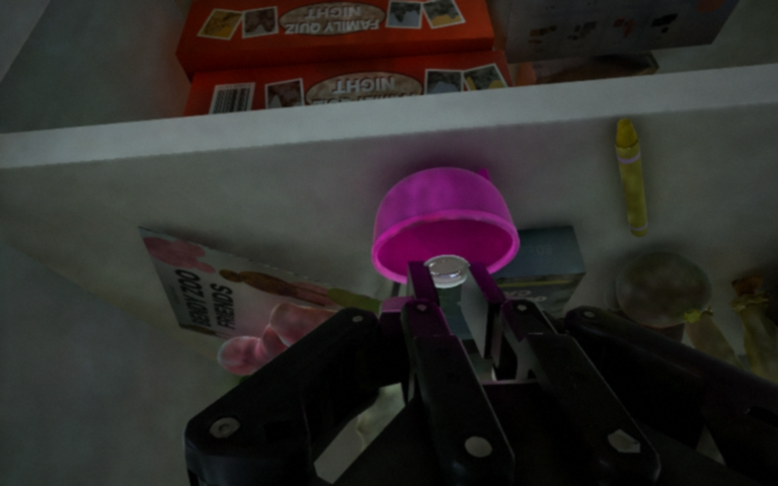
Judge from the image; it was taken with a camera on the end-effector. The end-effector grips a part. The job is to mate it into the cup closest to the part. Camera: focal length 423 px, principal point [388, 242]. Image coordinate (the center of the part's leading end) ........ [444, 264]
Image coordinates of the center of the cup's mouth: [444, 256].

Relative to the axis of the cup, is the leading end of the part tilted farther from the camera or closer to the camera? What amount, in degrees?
farther, 3°

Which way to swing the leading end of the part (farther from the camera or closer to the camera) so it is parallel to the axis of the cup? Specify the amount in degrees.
closer, 3°

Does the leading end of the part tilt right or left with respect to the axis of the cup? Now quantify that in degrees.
0°

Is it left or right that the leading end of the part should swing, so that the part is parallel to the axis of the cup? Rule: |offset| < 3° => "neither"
neither

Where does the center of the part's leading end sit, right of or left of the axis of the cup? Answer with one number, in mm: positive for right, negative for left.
-0.5
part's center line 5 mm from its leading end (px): [445, 275]
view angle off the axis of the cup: 63°
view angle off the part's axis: 61°
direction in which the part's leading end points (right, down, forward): [-0.03, -0.84, 0.54]
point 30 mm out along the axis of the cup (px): [453, 328]
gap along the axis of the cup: 3.3 mm
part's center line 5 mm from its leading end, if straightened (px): [445, 275]
